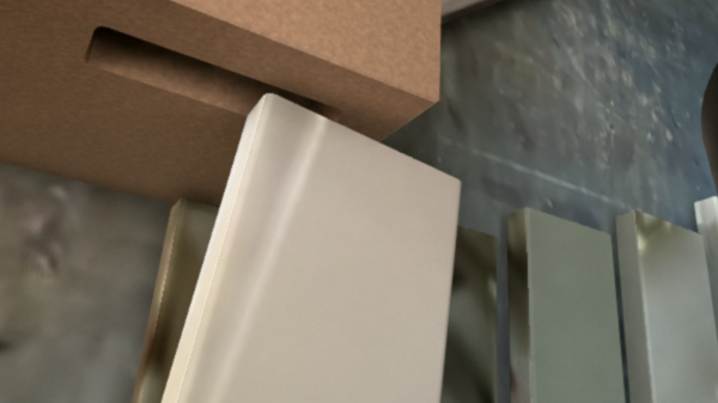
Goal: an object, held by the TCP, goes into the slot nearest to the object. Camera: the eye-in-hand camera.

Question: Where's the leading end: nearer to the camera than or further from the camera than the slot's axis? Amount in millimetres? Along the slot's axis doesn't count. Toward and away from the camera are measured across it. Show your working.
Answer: Leading end at (358, 150), slot at (220, 88)
Gap along the axis ≈ 5.3 mm
Pushed straight in, it lands at (359, 129)
Its miss has a component of 21.7 px further from the camera
Scale that way ≈ 2.41 px/mm
Offset = 21.7 / 2.41 = 9.0 mm
=> Further, 9.0 mm

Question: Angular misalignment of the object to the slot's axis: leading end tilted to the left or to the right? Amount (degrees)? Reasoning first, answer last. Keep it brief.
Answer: Leading end at (358, 150)
30 mm back along its center line: (333, 281)
If it were straight, that would be at (348, 288)
The difference has a component of 17.2 px to the left
At about 5.17 px/mm, that's 17.2 / 5.17 = 3.3 mm
Its tail end leans asin(3.3 / 30) = 6° that way, so its leading end points to the right
=> Right, 6°

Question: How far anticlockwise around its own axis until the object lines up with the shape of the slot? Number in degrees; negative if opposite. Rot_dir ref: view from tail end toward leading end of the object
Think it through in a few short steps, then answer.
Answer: Across its leading end, its midline runs from (255, 104) to (448, 191)
Matched to the slot, that would run from (256, 103) to (446, 192)
So it's rolled about 2° anticlockwise
=> -2

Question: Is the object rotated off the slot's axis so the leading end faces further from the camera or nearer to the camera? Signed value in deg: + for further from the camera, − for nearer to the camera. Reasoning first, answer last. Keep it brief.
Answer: Leading end at (358, 150)
30 mm back along its center line: (333, 281)
If it were straight, that would be at (348, 288)
The difference has a component of 4.3 px nearer to the camera
At about 1.46 px/mm, that's 4.3 / 1.46 = 2.9 mm
Its tail end leans asin(2.9 / 30) = 6° that way, so its leading end points further from the camera
=> 6

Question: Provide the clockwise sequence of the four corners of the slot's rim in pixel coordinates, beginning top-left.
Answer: (96, 23), (348, 112), (316, 138), (82, 63)

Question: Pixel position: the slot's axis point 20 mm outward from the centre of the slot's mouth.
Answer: (205, 180)

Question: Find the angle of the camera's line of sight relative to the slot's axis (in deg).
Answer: 59°

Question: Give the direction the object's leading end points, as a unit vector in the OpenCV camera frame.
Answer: [0.15, -0.86, 0.49]

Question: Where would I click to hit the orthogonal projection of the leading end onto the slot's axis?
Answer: (216, 111)
